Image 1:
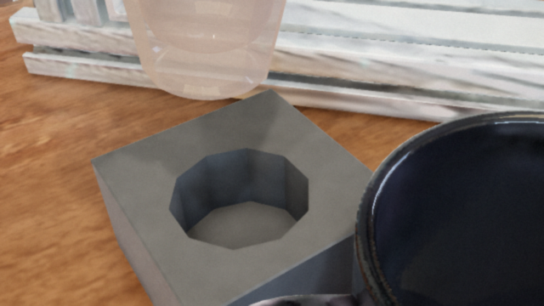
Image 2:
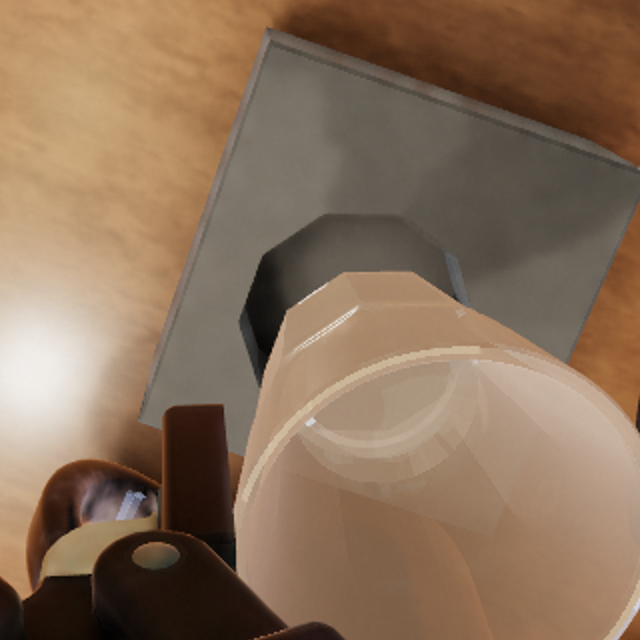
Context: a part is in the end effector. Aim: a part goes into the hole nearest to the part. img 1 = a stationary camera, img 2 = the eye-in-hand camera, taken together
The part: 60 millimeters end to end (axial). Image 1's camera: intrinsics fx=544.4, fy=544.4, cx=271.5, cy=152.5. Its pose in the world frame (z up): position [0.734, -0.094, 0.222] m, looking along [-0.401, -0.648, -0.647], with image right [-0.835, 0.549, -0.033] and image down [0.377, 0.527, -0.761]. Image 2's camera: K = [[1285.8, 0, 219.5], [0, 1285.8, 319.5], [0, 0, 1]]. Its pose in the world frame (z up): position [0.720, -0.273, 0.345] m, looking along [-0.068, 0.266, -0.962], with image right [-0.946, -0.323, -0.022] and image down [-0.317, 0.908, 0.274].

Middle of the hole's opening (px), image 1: (240, 193)
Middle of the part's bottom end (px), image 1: (207, 66)
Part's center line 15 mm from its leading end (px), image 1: (206, 17)
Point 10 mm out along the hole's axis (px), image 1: (238, 171)
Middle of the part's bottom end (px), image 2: (371, 367)
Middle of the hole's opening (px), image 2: (356, 324)
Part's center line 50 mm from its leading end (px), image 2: (432, 511)
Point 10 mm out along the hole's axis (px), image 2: (360, 339)
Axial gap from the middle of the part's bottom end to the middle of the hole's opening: 48 mm
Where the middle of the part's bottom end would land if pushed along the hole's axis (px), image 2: (350, 294)
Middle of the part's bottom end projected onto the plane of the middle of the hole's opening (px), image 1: (222, 188)
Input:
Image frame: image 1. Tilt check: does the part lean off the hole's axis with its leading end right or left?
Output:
Left
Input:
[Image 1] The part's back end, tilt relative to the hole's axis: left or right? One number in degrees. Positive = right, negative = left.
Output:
+6
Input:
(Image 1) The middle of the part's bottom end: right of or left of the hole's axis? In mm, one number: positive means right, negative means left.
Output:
-6
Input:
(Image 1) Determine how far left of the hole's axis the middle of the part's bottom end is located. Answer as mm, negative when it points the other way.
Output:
+6
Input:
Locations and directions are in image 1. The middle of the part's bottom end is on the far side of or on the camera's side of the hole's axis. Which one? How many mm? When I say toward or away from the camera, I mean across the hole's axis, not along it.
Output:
Far side, 4 mm
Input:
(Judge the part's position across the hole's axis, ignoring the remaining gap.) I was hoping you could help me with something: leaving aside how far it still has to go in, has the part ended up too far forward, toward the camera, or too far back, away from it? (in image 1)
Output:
back
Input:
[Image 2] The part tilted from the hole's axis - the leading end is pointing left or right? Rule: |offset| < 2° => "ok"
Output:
Left
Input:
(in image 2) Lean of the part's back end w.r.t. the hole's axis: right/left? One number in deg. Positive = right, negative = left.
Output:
+3
